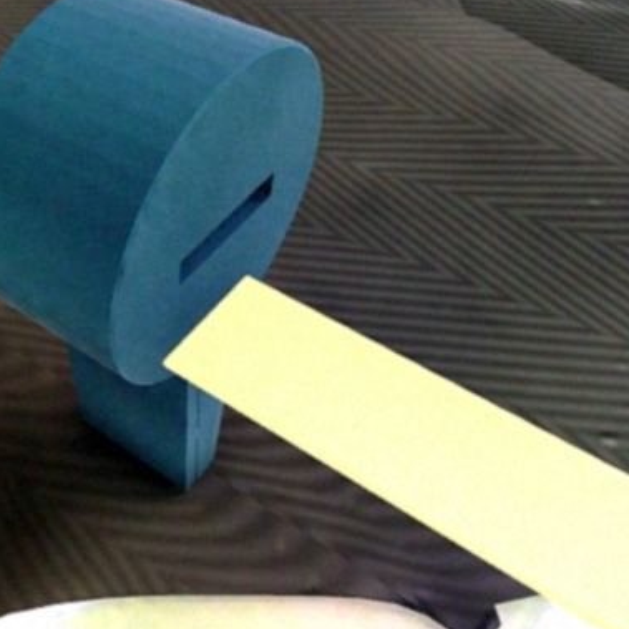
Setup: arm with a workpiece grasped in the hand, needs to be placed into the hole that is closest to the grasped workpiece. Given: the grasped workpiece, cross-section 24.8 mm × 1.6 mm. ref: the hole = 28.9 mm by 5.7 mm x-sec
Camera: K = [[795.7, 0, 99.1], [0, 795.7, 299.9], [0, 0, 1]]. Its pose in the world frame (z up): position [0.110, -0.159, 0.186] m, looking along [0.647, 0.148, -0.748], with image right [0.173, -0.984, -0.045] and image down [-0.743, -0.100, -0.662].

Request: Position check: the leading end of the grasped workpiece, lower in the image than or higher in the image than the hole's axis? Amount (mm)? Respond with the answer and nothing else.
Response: 15.1 mm lower
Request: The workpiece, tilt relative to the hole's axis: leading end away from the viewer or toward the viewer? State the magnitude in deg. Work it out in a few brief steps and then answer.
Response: If it were straight, the workpiece would be seen about 71° from end-on
It's seen about 74° from end-on
Its rear end leans 74 - 71 = 3° away from the viewer, so its leading end points toward the viewer
=> 3 degrees toward
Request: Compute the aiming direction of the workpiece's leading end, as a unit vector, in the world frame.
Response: [0.47, 0.88, 0.05]
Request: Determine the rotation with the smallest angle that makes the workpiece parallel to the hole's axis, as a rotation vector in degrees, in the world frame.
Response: [-2, 1, -2]
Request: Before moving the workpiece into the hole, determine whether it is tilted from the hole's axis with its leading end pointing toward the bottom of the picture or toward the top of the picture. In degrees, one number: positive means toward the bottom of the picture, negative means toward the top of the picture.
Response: 0
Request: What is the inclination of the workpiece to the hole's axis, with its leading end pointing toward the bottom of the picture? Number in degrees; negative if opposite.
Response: 0
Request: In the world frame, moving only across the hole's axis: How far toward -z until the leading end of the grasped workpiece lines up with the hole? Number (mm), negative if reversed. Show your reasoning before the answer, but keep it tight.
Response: Move toward the bottom of the picture ≈ -15.1 mm, along [-0.67, 0.38, -0.64]
Move away from the viewer ≈ 9.7 mm, along [0.55, -0.32, -0.77]
z: -15.1 × -0.64 + 9.7 × -0.77 = 2.2 mm
=> -2.2
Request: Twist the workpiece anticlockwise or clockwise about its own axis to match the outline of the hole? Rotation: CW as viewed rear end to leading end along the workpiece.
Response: Anticlockwise
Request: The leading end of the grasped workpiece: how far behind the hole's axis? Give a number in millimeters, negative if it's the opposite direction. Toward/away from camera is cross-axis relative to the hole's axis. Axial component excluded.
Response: -9.7
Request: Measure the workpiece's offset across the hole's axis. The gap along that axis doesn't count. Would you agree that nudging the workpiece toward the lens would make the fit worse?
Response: Yes
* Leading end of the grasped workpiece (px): (206, 317)
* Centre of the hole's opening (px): (228, 226)
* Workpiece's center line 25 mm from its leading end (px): (348, 397)
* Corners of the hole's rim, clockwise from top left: (180, 262), (274, 171), (270, 195), (179, 286)
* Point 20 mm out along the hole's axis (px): (331, 277)
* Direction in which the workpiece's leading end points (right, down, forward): [-0.79, -0.47, 0.40]
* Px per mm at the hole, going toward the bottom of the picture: 5.8
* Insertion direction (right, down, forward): [-0.77, -0.46, 0.45]
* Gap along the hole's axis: 7.8 mm
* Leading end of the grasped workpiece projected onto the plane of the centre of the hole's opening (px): (167, 295)
